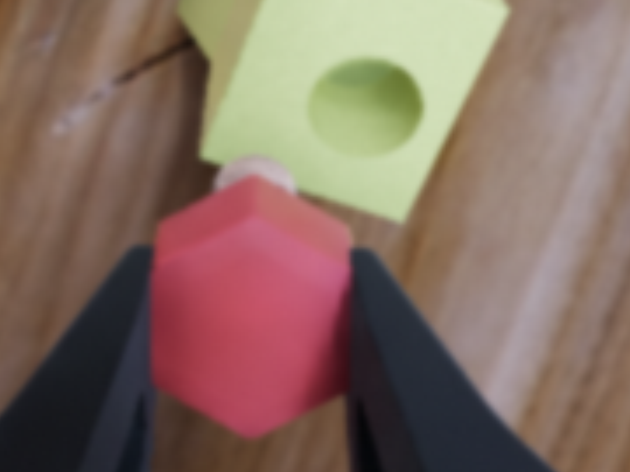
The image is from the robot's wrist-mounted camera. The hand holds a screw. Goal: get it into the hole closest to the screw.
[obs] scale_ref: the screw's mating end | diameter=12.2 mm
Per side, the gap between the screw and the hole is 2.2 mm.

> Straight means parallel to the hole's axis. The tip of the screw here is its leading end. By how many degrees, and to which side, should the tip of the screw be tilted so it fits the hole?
2° to the right

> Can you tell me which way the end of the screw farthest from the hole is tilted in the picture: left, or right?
Right

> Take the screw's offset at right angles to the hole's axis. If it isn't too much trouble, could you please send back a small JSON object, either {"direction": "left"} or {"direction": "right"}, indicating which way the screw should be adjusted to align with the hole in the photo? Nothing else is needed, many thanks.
{"direction": "right"}

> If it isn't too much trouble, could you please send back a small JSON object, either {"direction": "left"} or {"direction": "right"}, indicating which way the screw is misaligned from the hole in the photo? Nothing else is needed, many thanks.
{"direction": "left"}

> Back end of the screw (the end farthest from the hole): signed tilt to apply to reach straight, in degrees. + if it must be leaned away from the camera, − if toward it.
12°

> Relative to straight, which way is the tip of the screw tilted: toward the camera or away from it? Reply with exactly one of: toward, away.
away

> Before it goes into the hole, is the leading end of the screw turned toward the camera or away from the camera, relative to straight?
away

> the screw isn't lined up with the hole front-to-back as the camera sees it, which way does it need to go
forward, toward the camera

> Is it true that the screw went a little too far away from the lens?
Yes
